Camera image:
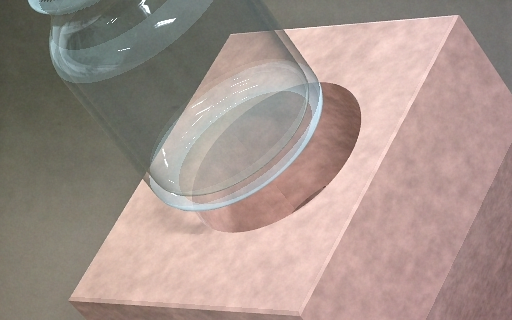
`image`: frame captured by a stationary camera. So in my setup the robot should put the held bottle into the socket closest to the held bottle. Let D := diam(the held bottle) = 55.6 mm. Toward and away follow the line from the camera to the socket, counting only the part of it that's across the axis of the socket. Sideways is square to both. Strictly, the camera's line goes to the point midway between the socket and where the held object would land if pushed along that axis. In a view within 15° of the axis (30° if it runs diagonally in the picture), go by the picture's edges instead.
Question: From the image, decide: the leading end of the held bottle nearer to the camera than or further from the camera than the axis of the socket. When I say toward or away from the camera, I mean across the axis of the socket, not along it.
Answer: Nearer
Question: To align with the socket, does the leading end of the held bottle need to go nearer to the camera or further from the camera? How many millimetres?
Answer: Further, 4.9 mm
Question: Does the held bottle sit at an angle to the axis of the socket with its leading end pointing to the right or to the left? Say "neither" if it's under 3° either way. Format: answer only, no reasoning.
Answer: neither
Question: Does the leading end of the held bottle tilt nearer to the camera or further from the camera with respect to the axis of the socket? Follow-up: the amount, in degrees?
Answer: Nearer, 3°
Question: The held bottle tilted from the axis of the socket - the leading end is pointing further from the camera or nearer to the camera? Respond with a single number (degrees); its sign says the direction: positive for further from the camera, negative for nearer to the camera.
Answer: -3
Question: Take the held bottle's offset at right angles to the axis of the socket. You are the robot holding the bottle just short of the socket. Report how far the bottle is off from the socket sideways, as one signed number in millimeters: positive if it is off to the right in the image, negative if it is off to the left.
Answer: -5.1 mm
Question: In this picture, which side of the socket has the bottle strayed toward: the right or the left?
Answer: It has strayed toward the left.
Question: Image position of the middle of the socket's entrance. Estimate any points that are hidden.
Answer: (275, 155)
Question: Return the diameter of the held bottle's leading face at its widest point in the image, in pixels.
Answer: 183 px
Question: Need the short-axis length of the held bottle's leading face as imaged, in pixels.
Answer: 92 px
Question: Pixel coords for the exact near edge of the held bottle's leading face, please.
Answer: (274, 184)
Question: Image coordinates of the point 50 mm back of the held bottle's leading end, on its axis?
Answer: (146, 16)
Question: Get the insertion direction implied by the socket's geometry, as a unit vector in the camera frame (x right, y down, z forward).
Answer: [0.53, 0.65, 0.55]
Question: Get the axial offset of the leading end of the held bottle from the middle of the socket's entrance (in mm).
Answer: 12.0 mm
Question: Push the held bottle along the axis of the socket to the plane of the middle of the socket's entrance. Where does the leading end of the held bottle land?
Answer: (267, 174)
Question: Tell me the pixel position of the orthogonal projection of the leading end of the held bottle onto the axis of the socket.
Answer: (252, 127)
